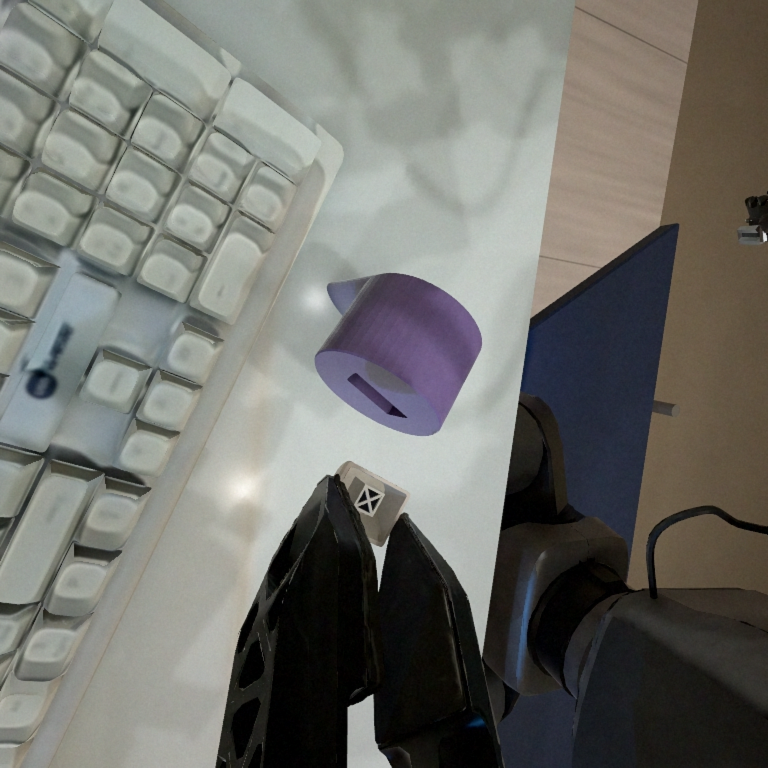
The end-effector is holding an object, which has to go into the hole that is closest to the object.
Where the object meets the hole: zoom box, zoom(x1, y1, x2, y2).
zoom(300, 310, 540, 550)
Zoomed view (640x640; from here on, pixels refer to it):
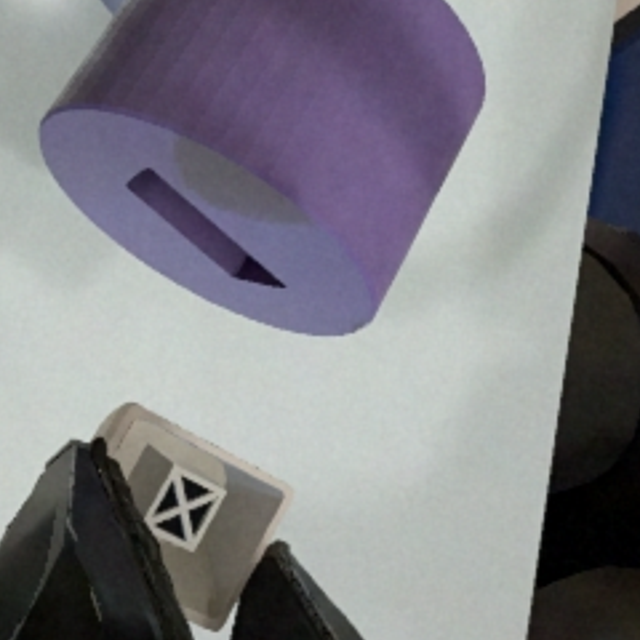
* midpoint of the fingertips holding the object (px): (176, 504)
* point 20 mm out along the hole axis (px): (117, 369)
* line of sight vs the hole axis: 70°
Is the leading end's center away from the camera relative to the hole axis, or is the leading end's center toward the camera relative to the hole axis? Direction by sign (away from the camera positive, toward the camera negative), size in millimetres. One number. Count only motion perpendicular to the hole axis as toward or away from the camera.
-6.8
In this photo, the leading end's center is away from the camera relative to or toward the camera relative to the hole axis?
toward
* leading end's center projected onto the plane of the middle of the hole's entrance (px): (296, 264)
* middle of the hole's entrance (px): (200, 231)
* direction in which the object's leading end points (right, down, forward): [0.48, -0.86, 0.14]
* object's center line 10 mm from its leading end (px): (156, 518)
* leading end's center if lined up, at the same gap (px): (103, 393)
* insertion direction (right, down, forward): [0.48, -0.79, 0.38]
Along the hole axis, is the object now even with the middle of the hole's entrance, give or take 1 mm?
no
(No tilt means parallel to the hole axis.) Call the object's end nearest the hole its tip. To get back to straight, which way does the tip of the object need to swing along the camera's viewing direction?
Away from the camera
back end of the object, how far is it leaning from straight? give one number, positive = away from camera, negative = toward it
+14°
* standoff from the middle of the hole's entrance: 23.3 mm
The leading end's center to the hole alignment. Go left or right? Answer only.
left
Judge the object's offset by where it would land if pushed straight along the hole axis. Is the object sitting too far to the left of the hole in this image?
No
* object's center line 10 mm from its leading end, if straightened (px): (156, 517)
